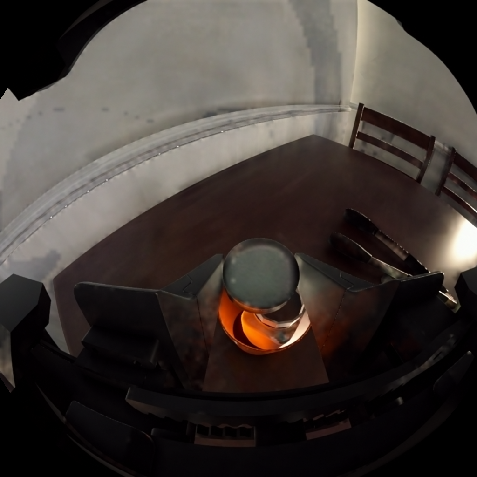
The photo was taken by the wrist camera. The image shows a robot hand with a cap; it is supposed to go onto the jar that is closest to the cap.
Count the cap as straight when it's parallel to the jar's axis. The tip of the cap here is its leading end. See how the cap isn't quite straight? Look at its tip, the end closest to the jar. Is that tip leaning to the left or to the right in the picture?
Left
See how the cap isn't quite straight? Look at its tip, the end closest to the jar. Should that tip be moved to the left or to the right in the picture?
Right
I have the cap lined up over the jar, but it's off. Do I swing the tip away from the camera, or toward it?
Toward the camera.
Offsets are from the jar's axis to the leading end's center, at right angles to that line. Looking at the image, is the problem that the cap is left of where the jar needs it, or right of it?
It's left of it.
